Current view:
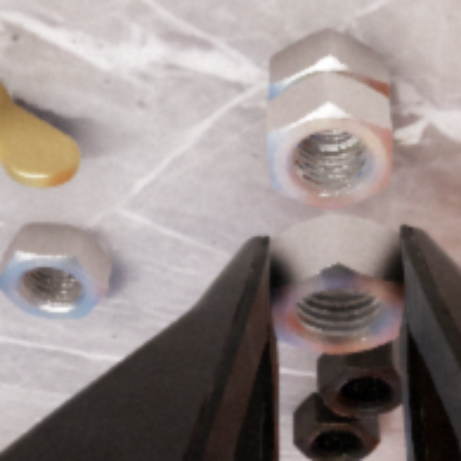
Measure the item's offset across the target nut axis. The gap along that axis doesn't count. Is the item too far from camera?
No
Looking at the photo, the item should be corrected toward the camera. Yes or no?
No
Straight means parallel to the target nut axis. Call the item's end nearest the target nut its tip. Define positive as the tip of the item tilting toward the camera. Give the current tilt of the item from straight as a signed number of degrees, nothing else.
7
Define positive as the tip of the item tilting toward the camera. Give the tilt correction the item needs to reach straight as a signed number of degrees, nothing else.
-7
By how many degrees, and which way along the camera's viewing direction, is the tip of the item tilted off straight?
7° toward the camera
